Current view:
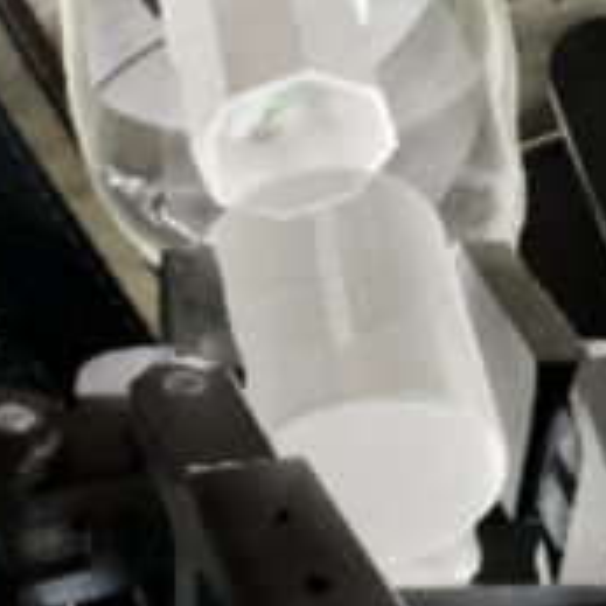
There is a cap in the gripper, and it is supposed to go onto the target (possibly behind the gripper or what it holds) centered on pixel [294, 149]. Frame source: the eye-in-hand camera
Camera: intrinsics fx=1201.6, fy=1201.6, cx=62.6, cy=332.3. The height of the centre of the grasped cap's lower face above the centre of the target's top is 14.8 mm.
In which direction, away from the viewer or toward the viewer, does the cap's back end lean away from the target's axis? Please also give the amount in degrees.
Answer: toward, 9°

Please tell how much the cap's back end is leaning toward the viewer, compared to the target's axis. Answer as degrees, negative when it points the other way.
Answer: 9

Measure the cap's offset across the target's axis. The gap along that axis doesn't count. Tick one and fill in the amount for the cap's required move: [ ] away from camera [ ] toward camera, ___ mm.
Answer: Toward camera, 9.5 mm

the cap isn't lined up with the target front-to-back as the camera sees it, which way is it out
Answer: back, away from the camera

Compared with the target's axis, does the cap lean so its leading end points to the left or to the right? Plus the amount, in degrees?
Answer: 0°
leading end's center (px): (319, 267)
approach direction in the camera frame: [-0.05, -0.80, 0.60]
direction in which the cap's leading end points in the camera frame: [0.01, -0.70, 0.72]
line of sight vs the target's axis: 46°
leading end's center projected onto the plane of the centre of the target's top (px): (302, 192)
